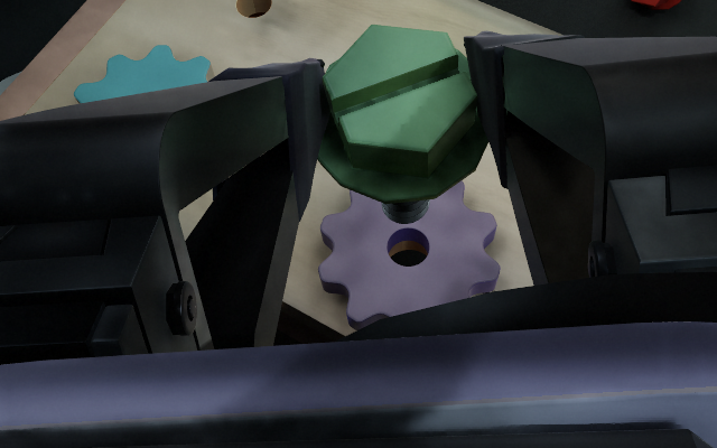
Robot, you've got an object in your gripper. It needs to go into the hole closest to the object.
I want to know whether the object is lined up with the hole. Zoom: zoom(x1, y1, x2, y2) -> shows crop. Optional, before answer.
zoom(320, 70, 580, 330)
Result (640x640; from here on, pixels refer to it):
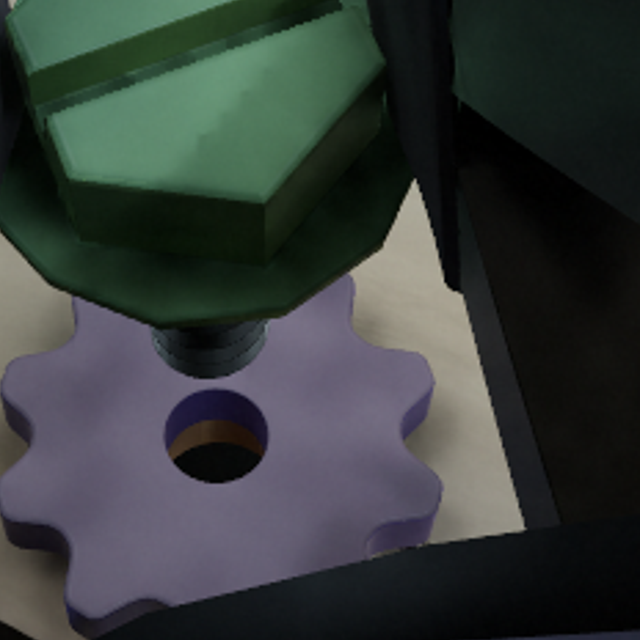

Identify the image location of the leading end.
(205, 329)

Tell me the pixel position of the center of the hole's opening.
(216, 435)

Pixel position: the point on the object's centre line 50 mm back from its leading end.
(189, 91)

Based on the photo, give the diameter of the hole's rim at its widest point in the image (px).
103 px

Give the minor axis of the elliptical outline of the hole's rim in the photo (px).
94 px

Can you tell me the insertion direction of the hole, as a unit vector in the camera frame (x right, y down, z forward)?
[0.06, 0.44, 0.90]

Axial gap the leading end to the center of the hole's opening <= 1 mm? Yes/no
No

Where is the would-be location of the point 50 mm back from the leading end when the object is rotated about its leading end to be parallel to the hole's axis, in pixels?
(201, 29)

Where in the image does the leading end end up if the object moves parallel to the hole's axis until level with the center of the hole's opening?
(206, 467)

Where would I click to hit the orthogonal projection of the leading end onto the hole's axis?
(215, 292)

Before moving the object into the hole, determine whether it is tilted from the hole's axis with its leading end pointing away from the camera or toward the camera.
Away

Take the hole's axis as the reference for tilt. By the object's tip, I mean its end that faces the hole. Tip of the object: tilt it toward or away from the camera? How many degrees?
Toward, 6°

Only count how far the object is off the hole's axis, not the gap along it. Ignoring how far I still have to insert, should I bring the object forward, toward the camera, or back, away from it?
I should bring it back.

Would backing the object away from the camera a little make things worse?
No

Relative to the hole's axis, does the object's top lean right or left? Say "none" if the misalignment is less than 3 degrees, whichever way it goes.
none

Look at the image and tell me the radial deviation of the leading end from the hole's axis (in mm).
4.2 mm
